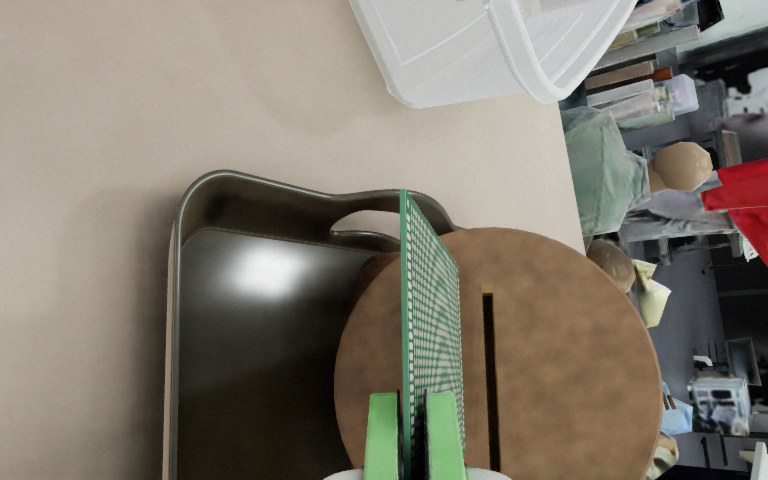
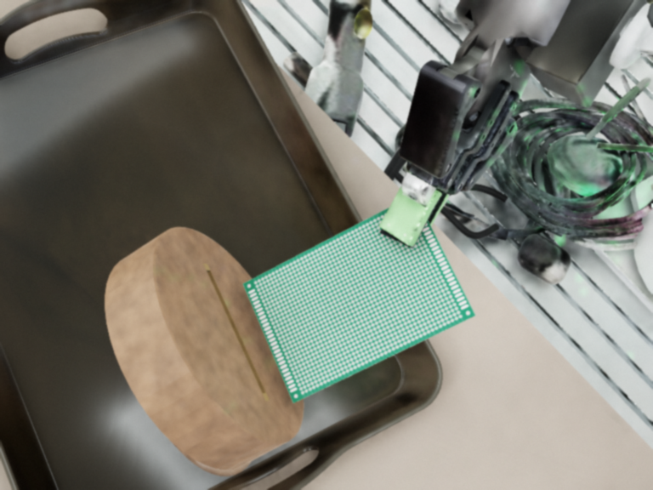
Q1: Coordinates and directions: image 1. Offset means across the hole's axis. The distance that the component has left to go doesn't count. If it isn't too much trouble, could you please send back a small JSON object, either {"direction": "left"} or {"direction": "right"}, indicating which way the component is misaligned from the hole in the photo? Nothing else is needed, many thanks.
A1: {"direction": "left"}
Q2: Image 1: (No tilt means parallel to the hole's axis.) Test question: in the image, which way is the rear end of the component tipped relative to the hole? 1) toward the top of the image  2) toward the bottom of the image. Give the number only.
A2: 1
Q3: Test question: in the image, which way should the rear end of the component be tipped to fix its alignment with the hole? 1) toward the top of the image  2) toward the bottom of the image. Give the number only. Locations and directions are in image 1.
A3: 2
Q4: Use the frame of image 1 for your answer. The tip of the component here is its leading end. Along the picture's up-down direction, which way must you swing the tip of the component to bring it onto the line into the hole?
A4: Upward
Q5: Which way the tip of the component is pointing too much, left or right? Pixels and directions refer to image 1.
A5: It points too much to the right.
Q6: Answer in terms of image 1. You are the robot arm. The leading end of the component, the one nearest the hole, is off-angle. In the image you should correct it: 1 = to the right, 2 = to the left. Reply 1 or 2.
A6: 2
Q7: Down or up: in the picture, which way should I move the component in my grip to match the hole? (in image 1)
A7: down
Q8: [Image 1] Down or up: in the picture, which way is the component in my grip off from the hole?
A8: up
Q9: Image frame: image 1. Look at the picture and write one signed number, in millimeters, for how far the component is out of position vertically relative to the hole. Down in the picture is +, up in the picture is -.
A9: -13.3 mm
